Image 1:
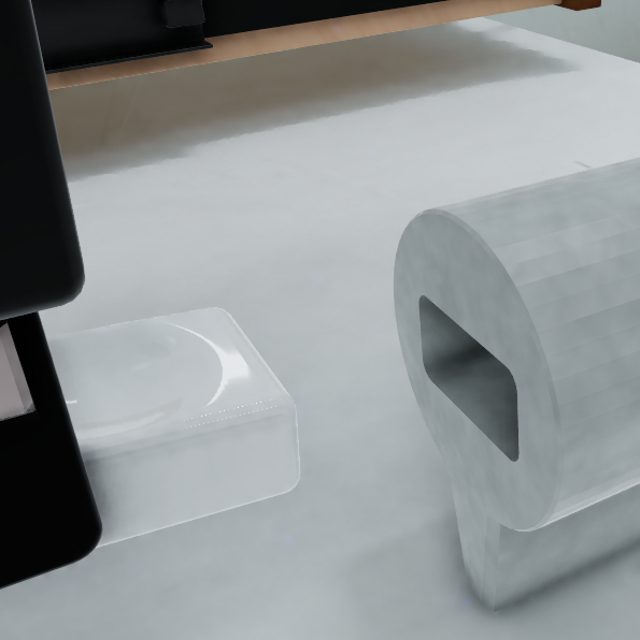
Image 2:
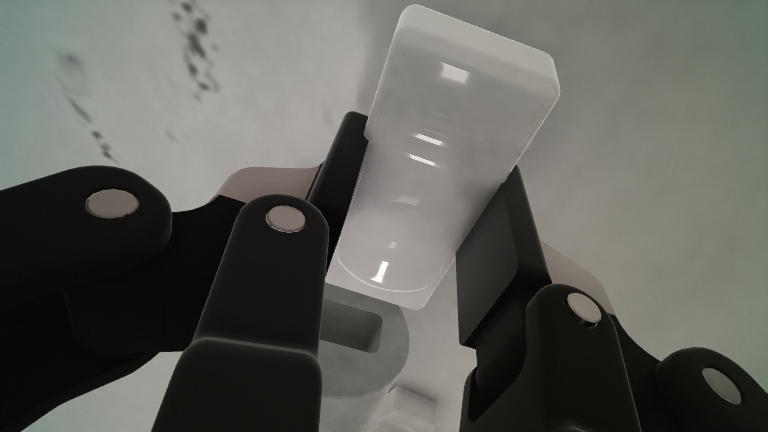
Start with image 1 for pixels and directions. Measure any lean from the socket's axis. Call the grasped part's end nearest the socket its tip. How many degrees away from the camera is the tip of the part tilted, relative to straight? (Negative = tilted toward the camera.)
5°

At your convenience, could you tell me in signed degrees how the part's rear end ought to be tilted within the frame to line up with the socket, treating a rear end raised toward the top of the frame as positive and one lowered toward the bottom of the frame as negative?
-5°

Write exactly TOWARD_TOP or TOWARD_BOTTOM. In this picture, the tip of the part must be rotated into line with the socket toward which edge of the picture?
TOWARD_TOP

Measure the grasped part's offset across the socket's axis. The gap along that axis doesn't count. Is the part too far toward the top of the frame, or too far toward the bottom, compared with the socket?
Too far toward the top

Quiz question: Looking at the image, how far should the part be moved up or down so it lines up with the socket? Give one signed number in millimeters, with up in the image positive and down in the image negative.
-6.9 mm

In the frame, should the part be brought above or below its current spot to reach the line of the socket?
Below
